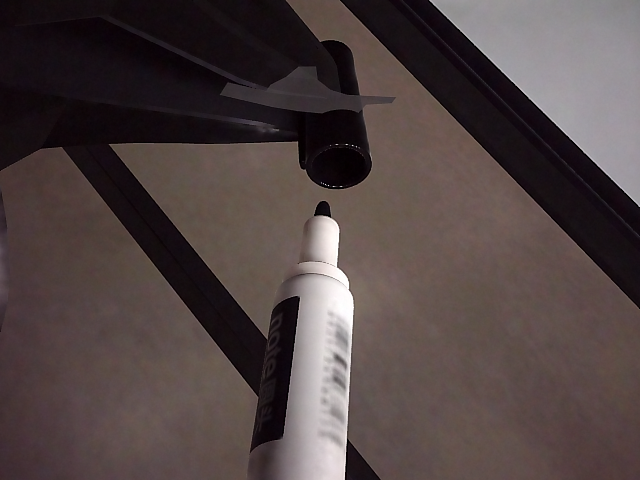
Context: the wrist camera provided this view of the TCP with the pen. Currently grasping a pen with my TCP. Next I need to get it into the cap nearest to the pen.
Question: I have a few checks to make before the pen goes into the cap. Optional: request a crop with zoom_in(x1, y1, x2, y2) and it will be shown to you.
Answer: zoom_in(240, 100, 450, 310)
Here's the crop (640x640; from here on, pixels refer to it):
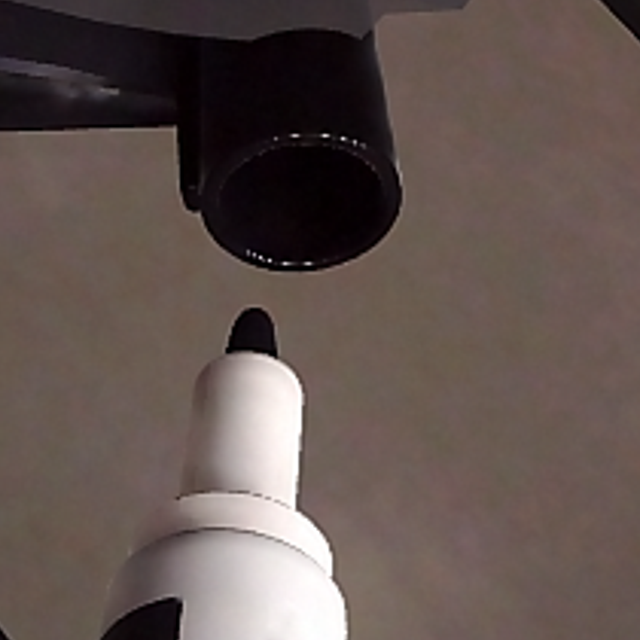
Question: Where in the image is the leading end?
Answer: (256, 312)
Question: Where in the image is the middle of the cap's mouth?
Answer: (301, 206)
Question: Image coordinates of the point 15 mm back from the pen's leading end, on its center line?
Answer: (239, 469)
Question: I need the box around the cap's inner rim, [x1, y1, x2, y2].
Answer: [218, 147, 384, 262]
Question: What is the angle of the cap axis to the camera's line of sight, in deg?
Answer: 47
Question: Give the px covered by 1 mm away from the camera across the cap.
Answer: 9.8
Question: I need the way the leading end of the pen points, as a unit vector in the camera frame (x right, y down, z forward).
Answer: [0.07, -0.71, 0.70]
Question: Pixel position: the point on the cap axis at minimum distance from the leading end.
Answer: (308, 282)
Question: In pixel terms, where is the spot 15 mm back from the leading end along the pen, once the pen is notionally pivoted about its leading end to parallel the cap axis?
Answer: (267, 486)
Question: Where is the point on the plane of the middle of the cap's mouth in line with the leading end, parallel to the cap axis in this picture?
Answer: (250, 236)
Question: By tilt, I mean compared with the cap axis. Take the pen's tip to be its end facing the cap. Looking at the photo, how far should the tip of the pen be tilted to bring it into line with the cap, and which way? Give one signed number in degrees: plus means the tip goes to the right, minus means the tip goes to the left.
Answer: -7°
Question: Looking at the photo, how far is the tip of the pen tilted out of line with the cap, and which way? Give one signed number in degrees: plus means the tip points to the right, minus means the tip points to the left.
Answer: 7°
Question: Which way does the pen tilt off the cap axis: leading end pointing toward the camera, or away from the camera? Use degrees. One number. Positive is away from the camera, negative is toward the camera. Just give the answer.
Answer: 7
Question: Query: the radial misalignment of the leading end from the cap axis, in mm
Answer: 4.6
